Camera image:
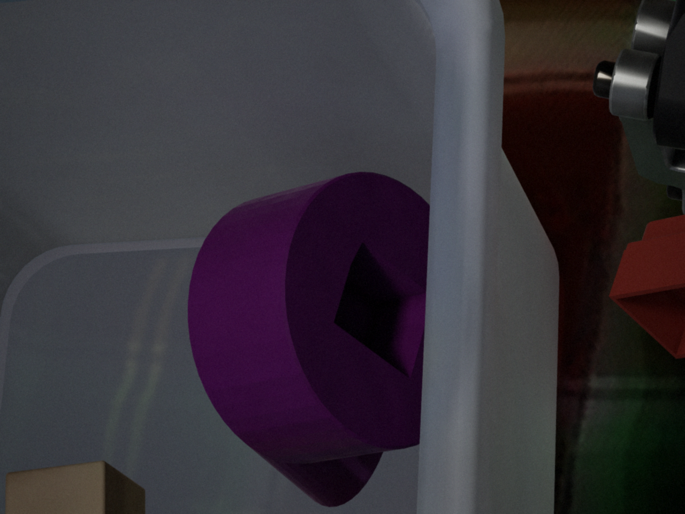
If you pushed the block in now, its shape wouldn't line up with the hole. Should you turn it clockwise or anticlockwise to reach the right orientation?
Turn it anticlockwise.

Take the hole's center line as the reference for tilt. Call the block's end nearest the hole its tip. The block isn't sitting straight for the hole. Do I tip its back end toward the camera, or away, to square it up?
Away

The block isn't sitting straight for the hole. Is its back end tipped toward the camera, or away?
Toward

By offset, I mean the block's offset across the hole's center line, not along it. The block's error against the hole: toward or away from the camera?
Away

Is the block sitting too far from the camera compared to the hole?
Yes

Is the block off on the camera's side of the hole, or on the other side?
the other side

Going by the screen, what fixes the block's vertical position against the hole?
Bring it higher

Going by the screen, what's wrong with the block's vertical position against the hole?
It's low

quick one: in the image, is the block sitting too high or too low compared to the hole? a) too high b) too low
b
